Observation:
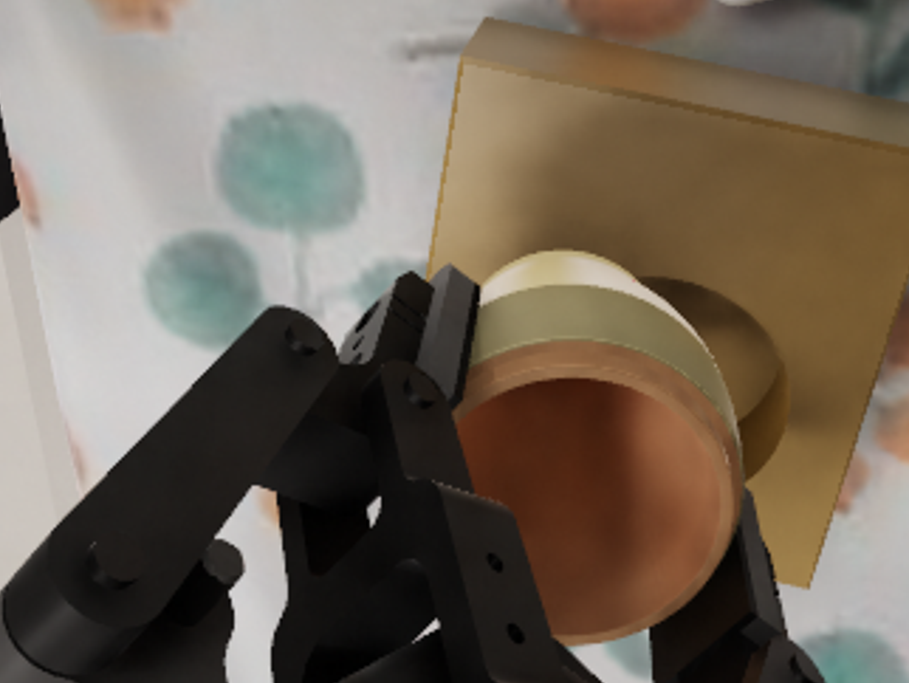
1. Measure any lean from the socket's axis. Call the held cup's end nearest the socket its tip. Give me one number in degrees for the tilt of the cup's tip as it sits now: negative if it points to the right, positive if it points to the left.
+7°

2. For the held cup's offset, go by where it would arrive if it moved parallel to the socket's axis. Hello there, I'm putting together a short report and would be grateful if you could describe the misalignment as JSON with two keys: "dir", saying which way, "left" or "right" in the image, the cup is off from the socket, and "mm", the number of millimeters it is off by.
{"dir": "left", "mm": 19.9}

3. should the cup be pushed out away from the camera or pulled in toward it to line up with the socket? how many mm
pushed out away from the camera, 13.1 mm

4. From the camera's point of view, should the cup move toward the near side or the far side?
Toward the far side.

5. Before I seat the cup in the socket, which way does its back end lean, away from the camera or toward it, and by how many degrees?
Toward the camera, by 3 degrees.

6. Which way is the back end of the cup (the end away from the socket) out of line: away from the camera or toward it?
Toward it
